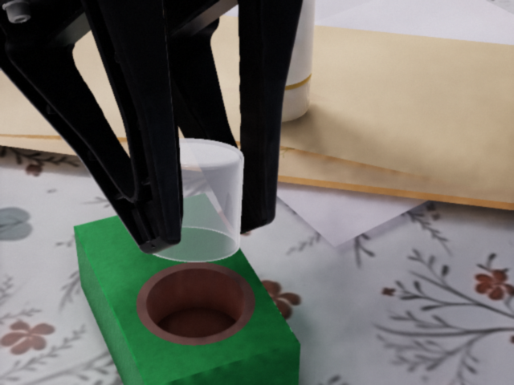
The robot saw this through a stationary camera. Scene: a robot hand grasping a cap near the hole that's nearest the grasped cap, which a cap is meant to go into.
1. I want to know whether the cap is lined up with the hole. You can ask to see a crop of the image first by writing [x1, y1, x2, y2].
[100, 75, 410, 385]
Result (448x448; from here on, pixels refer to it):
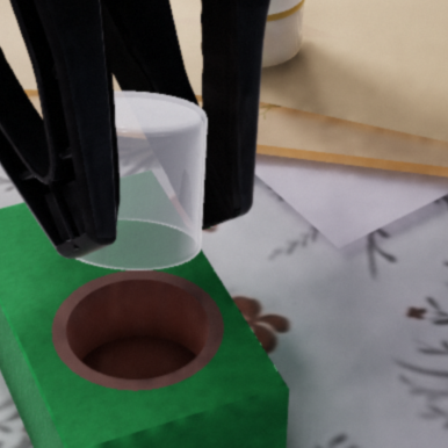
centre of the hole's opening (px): x=137, y=327
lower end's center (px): x=129, y=243
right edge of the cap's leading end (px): x=200, y=246
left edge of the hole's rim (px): x=66, y=330
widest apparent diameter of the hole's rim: 143 px
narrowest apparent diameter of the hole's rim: 99 px
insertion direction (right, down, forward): [-0.01, 0.79, 0.62]
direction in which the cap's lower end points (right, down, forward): [-0.07, 0.95, 0.31]
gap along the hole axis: 19.3 mm
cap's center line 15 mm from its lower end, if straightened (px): x=126, y=178
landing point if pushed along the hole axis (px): x=132, y=320

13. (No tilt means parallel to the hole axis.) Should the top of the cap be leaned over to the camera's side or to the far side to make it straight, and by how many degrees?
To the camera's side, 20 degrees.

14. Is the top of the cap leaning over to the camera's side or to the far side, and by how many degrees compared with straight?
To the far side, 20 degrees.

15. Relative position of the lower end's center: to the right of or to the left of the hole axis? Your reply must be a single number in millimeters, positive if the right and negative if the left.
-1.0

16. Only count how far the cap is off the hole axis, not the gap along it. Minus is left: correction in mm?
1.0 mm

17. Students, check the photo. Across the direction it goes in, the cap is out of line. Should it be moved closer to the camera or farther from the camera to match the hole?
Closer
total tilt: 20 degrees
